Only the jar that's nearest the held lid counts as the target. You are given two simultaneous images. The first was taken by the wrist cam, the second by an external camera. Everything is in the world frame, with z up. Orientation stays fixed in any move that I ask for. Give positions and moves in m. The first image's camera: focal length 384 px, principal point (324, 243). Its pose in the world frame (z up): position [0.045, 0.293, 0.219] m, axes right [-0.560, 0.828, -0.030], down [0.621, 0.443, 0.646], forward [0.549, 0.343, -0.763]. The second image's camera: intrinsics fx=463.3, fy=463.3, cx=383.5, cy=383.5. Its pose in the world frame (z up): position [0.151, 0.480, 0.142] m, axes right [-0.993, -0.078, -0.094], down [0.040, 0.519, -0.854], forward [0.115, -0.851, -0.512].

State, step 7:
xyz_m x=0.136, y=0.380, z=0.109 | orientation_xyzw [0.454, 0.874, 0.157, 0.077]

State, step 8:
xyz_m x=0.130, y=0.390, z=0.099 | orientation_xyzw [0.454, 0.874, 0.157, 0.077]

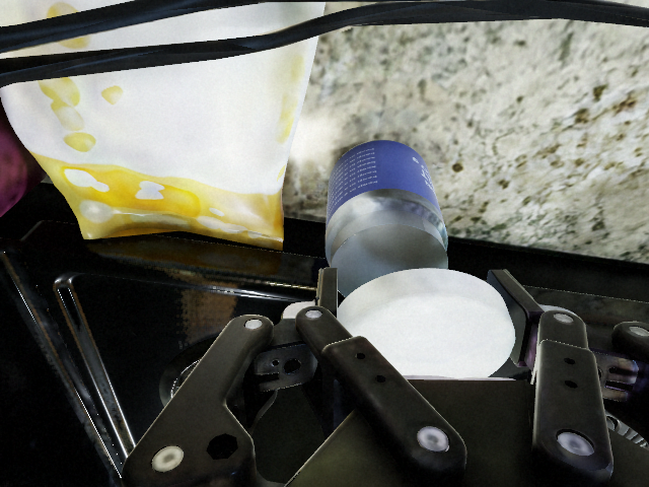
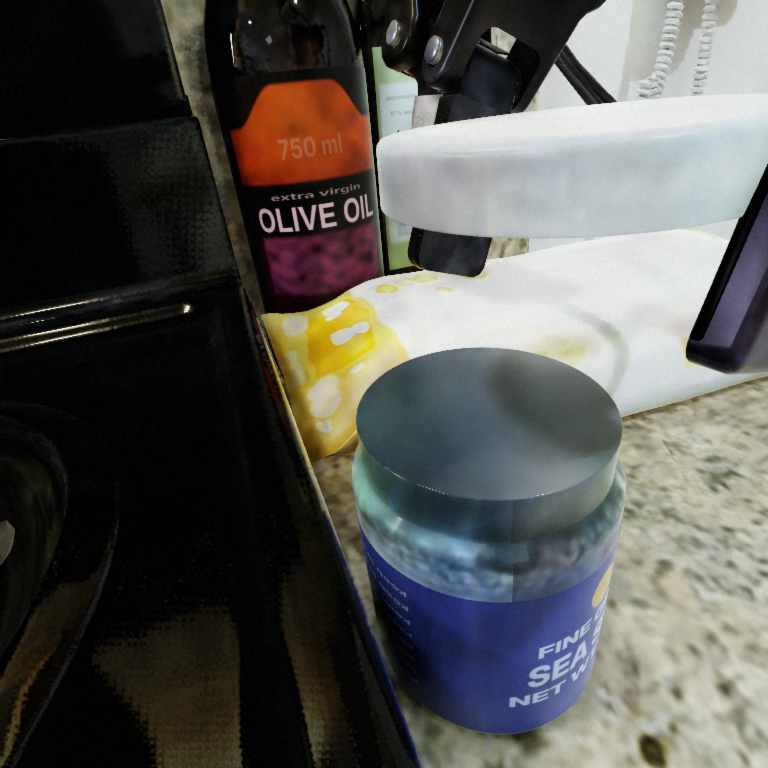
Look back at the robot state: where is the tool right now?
x=0.130, y=0.390, z=0.099
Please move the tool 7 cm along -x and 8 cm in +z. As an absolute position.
x=0.060, y=0.390, z=0.179
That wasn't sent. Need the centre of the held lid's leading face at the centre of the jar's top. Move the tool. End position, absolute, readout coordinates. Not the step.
x=0.144, y=0.393, z=0.055
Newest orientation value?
[0.454, 0.874, 0.157, 0.077]
